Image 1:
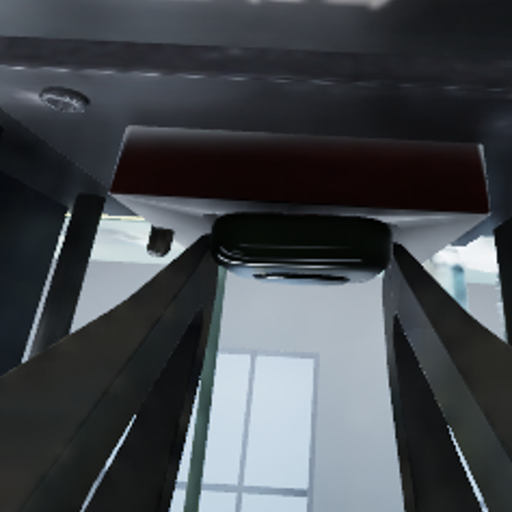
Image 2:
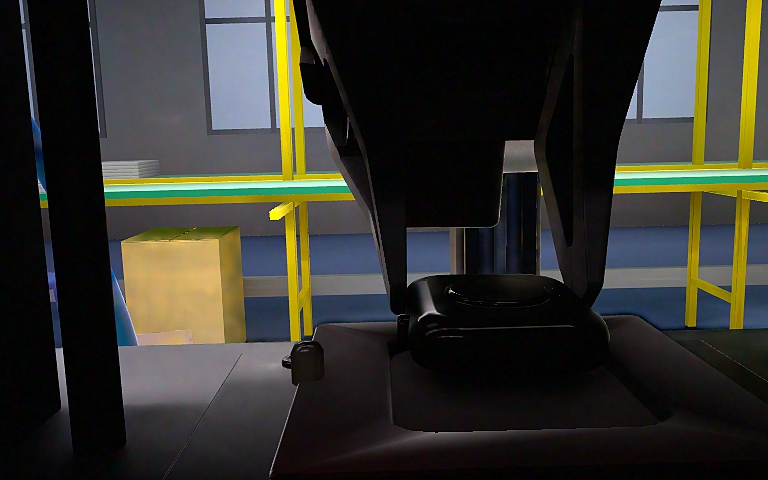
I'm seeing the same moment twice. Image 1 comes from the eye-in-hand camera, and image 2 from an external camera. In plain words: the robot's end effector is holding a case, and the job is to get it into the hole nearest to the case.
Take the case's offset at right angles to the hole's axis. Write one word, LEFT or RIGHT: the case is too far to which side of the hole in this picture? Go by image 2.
LEFT
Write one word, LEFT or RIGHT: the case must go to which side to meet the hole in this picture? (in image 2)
RIGHT
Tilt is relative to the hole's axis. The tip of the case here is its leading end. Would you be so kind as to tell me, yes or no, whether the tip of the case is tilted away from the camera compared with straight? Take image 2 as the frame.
Yes
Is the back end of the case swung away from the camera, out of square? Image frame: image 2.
No
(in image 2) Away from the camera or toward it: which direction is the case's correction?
Toward the camera.
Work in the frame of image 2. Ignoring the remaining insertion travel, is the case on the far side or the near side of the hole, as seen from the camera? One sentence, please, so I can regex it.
It is on the far side.
